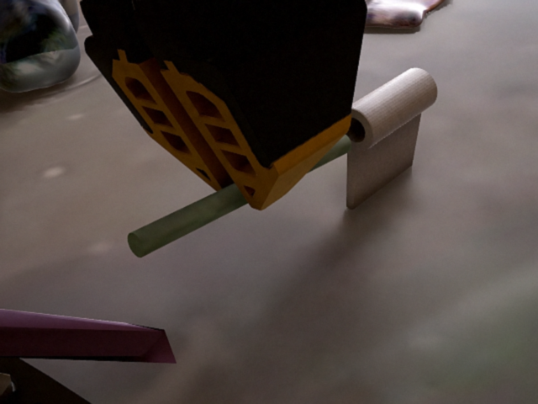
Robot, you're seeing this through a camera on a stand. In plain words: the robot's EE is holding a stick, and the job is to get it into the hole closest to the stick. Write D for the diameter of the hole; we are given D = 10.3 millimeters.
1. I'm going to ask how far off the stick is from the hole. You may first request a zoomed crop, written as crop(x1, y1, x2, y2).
crop(300, 90, 400, 190)
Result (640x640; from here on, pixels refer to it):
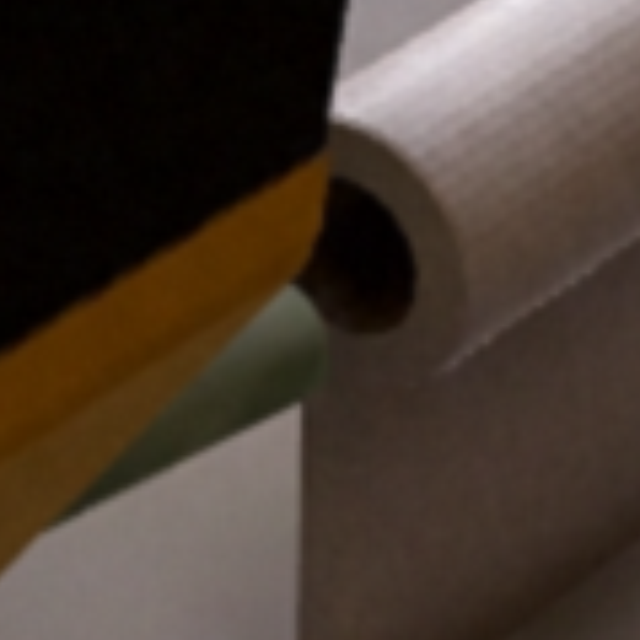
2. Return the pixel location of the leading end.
(276, 339)
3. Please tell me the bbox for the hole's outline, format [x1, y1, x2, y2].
[277, 175, 417, 335]
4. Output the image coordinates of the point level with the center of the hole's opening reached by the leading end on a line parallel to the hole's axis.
(358, 286)
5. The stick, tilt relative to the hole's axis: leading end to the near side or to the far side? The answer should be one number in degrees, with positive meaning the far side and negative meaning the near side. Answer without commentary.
3.9
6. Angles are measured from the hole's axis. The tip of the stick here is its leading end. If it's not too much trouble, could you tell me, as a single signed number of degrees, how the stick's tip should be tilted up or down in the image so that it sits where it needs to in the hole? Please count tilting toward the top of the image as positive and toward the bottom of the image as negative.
+4.9°
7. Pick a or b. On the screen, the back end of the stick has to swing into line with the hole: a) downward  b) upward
a
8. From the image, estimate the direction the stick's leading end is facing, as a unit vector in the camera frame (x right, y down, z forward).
[0.69, -0.36, 0.62]
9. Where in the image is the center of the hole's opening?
(346, 255)
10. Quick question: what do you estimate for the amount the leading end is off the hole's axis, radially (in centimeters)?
0.20 cm
